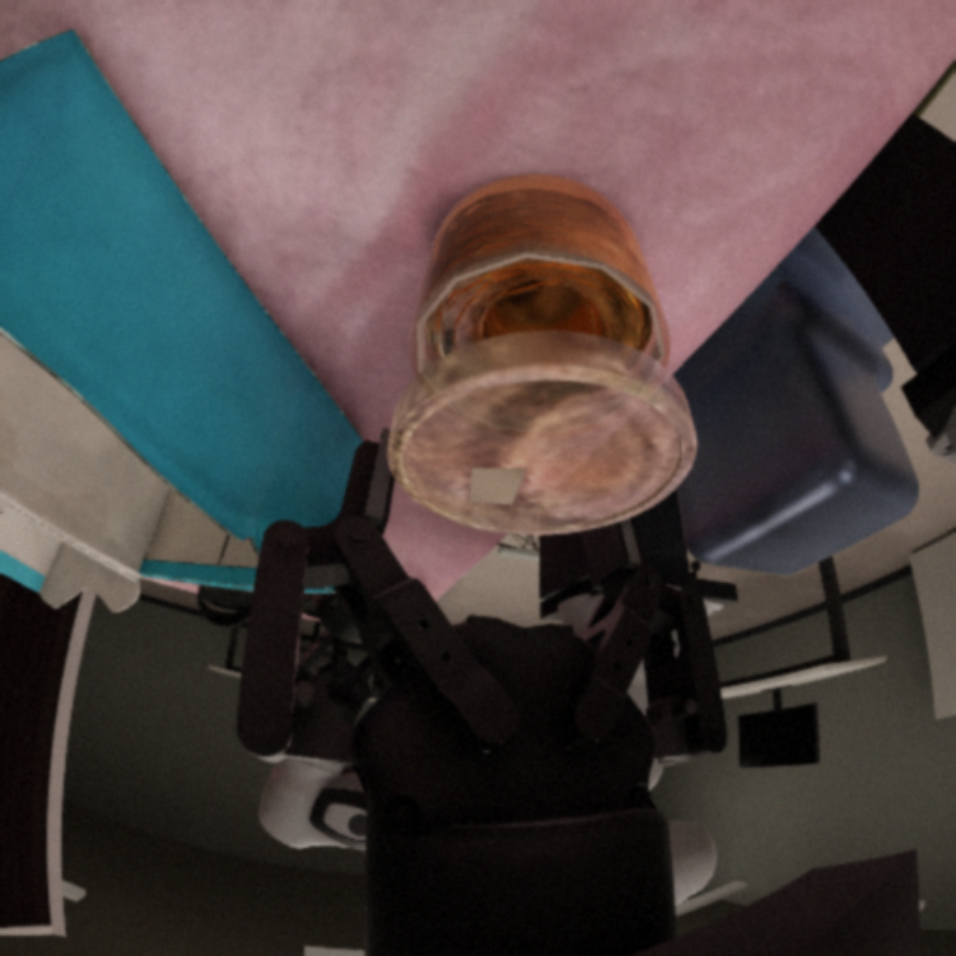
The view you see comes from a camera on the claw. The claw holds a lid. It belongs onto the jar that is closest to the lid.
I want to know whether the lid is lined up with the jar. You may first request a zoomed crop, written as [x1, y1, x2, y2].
[330, 170, 730, 570]
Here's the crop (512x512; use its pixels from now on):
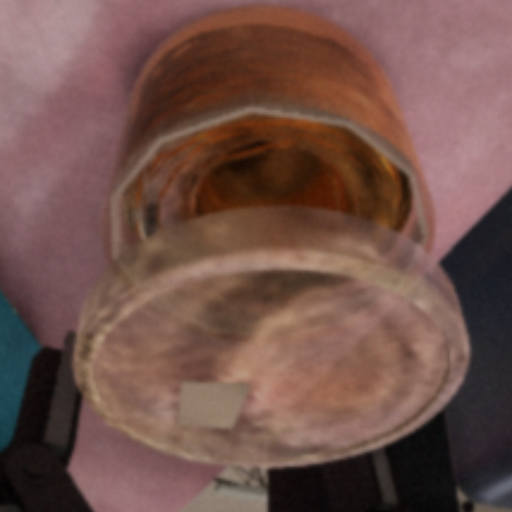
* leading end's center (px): (270, 349)
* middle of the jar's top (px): (268, 243)
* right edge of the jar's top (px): (425, 243)
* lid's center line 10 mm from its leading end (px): (272, 386)
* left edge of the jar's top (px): (112, 251)
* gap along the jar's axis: 27.4 mm
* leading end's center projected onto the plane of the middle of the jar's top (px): (268, 262)

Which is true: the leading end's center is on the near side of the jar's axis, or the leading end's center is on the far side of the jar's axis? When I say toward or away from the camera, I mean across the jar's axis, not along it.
far side

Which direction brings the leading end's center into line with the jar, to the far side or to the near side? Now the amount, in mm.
near side, 6.8 mm
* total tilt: 1°
